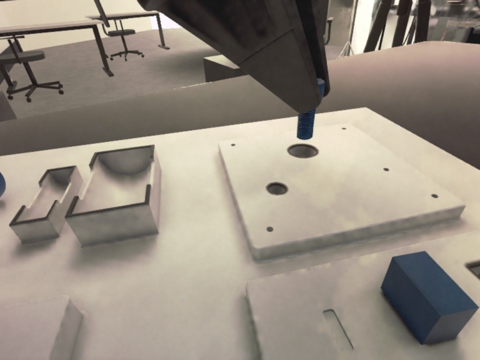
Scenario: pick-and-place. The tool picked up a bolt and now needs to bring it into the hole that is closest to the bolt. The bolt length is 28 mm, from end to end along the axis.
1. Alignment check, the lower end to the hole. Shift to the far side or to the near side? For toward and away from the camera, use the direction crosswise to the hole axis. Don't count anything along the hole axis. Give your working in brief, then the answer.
Lower end at (304, 136), hole at (276, 188)
Gap along the axis ≈ 30.1 mm
Pushed straight in, it lands at (300, 184)
Its miss has a component of 5.4 px to the far side
Scale that way ≈ 1.02 px/mm
Offset = 5.4 / 1.02 = 5.3 mm
Final answer: Near side

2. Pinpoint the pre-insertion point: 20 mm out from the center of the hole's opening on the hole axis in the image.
(277, 157)

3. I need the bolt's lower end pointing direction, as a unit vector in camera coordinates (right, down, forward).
[0.04, 0.82, 0.58]
